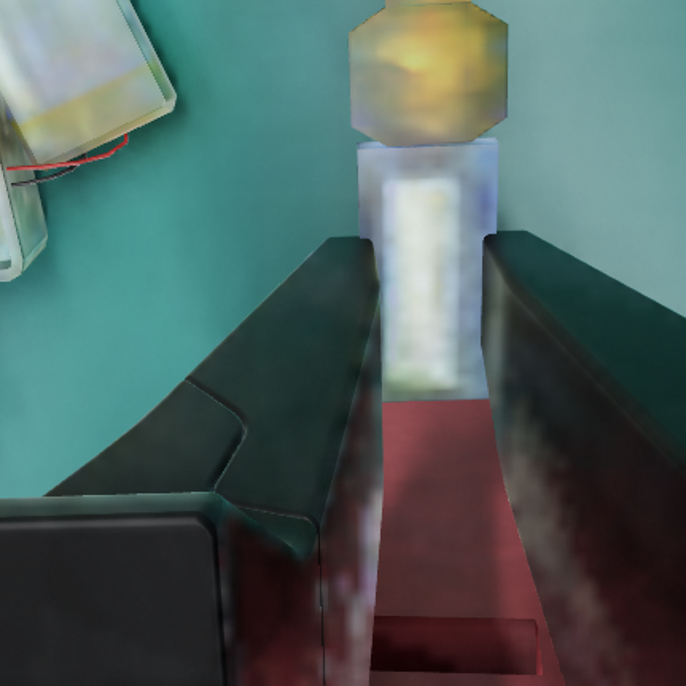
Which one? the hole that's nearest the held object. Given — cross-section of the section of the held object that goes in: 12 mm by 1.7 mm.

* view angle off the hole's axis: 54.5°
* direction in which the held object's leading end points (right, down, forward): [0.04, 0.94, 0.35]
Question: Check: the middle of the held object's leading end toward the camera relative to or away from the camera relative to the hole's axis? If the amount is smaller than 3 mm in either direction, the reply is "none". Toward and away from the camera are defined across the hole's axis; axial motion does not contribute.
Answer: away
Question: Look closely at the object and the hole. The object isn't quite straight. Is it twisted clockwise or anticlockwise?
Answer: anticlockwise
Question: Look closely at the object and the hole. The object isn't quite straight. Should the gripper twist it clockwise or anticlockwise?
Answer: clockwise
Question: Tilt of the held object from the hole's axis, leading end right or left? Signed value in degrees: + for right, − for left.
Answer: -1.8
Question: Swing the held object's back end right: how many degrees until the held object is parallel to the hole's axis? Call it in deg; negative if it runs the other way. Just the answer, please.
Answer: -1.8
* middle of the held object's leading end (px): (427, 396)
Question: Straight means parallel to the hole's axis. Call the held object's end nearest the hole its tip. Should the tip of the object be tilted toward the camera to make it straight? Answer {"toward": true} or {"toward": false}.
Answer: {"toward": true}
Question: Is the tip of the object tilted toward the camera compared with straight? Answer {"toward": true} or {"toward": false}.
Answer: {"toward": false}
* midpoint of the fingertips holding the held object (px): (419, 291)
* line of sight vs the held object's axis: 54.5°
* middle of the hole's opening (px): (434, 644)
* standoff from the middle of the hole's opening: 17 mm
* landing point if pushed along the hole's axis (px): (434, 561)
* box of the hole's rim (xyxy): [326, 614, 543, 675]
